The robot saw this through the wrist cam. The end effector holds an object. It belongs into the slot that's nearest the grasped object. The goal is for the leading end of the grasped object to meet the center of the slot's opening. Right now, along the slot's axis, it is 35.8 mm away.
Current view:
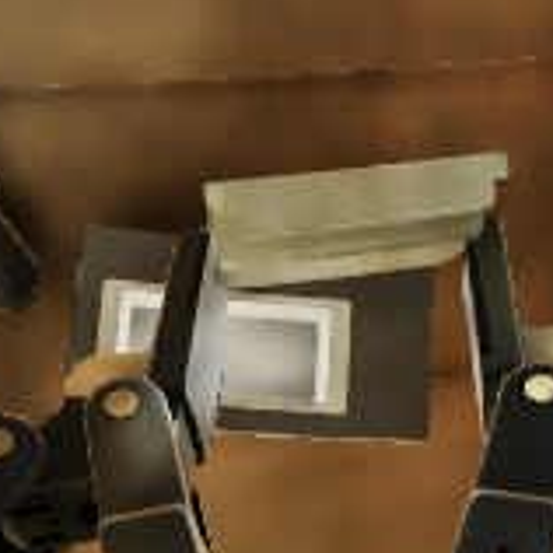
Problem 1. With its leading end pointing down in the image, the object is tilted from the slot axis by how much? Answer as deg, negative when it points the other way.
-15
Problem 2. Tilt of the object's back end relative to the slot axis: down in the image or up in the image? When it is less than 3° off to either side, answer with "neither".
Down
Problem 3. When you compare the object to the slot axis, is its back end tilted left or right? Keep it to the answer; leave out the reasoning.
Right
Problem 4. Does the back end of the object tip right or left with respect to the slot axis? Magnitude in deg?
3° right
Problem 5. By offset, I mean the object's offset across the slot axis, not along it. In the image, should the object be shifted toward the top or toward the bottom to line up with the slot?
Toward the bottom
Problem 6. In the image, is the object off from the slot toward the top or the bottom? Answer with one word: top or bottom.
top
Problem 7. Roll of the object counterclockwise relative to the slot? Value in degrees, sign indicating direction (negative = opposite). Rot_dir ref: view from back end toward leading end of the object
11
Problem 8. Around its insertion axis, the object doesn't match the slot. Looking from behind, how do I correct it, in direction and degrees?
Clockwise by 11°
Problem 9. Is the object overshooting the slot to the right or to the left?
right
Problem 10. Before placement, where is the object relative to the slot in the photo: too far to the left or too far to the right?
It's too far to the right.
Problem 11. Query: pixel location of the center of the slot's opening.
(223, 348)
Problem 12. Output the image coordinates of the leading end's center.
(326, 224)
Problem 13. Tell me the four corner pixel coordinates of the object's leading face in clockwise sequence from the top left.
(203, 182), (434, 159), (445, 262), (214, 289)
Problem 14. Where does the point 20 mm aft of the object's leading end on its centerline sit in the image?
(345, 229)
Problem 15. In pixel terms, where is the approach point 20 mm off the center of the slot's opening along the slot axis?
(224, 337)
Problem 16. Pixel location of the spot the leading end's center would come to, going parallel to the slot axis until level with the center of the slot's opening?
(308, 261)
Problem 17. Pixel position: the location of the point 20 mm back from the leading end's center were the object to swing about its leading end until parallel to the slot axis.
(339, 198)
